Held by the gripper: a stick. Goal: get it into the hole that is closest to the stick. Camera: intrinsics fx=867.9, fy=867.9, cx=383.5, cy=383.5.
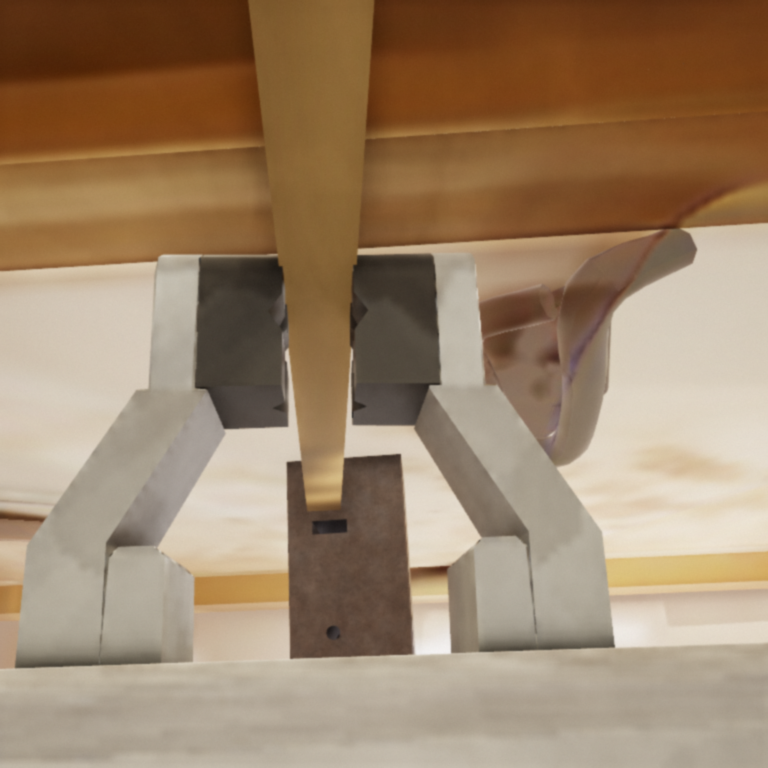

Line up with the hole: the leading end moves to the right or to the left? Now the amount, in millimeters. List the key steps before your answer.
Leading end at (323, 505), hole at (329, 526)
Gap along the axis ≈ 8.4 mm
Pushed straight in, it lands at (327, 511)
Its miss has a component of 2.8 px to the left
Scale that way ≈ 3.55 px/mm
Offset = 2.8 / 3.55 = 0.8 mm
Answer: 0.8 mm right
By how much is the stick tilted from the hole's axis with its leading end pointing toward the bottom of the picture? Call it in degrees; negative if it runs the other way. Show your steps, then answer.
Leading end at (323, 505)
50 mm back along its center line: (322, 458)
If it were straight, that would be at (297, 456)
The difference has a component of 2.3 px toward the bottom of the picture
At about 4.44 px/mm, that's 2.3 / 4.44 = 0.5 mm
Its tail end leans asin(0.5 / 50) = 1° that way, so its leading end points toward the top of the picture
Answer: -1
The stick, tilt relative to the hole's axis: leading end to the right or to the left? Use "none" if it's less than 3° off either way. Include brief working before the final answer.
Leading end at (323, 505)
50 mm back along its center line: (322, 458)
If it were straight, that would be at (297, 456)
The difference has a component of 25.1 px to the right
At about 4.56 px/mm, that's 25.1 / 4.56 = 5.5 mm
Its tail end leans asin(5.5 / 50) = 6° that way, so its leading end points to the left
Answer: left
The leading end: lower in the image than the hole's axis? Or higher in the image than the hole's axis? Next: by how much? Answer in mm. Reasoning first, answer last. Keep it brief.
Leading end at (323, 505), hole at (329, 526)
Gap along the axis ≈ 8.4 mm
Pushed straight in, it lands at (327, 511)
Its miss has a component of 15.3 px toward the top of the picture
Scale that way ≈ 3.54 px/mm
Offset = 15.3 / 3.54 = 4.3 mm
Answer: 4.3 mm higher
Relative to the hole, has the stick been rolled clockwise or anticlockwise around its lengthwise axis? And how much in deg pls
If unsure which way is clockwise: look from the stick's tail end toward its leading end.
0°
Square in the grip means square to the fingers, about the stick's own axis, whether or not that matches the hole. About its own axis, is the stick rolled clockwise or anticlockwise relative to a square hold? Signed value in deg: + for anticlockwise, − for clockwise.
+1
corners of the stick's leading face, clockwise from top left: (306, 500), (340, 499), (340, 509), (307, 511)
